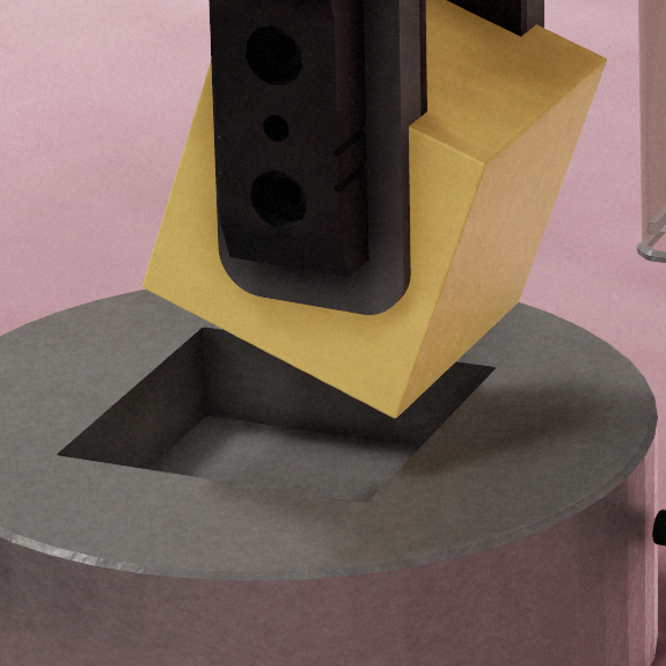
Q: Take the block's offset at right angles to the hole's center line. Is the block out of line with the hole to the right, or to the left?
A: right
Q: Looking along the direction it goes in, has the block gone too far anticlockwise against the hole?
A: No
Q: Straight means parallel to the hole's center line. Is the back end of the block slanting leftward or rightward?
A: It slants rightward.
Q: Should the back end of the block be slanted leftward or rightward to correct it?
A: It should be slanted leftward.
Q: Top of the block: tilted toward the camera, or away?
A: Toward
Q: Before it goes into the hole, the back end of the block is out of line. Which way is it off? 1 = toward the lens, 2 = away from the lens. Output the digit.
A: 1
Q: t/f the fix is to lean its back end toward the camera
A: false
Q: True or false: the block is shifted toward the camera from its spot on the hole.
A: True
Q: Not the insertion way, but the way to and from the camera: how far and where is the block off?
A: 2.9 mm too close to the camera
